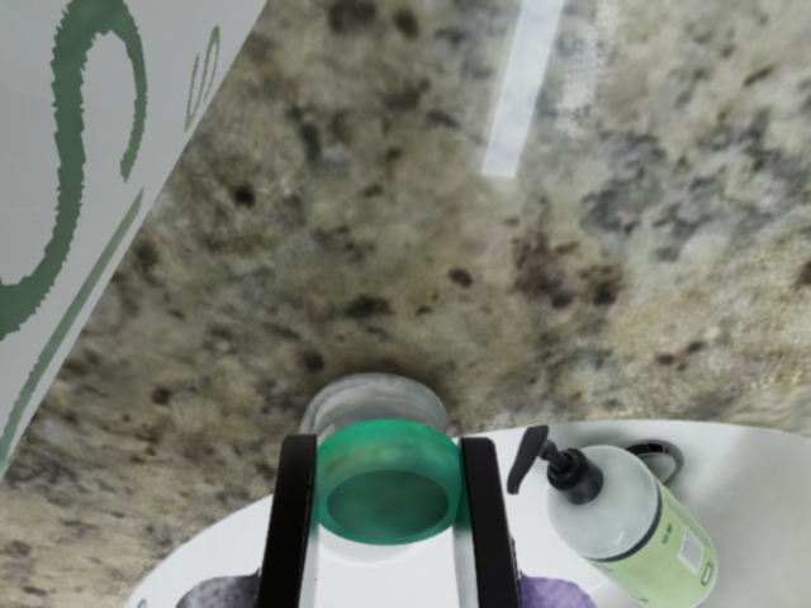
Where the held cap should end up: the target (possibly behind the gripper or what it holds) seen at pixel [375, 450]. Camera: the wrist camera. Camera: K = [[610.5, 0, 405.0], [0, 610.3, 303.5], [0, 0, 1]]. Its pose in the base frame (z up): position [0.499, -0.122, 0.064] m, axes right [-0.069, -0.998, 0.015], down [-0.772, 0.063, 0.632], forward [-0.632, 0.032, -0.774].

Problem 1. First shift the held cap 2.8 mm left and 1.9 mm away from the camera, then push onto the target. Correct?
Yes. It's already straight, so go ahead.
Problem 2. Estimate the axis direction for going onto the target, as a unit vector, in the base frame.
[0.00, 0.00, -1.00]
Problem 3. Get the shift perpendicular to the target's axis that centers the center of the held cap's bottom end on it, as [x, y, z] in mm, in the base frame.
[-1.6, 3.0, 0.0]
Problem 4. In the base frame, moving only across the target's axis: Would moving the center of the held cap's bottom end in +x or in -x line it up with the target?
-x
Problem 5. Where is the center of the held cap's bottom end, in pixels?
(387, 466)
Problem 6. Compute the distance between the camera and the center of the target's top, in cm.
13.4 cm
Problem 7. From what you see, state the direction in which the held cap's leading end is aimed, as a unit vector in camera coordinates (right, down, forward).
[-0.03, -0.64, 0.77]
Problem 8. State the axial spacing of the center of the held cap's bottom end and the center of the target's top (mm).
5.5 mm
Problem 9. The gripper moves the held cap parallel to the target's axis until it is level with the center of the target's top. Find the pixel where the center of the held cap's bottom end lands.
(388, 445)
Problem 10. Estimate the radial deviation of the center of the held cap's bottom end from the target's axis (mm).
3.4 mm
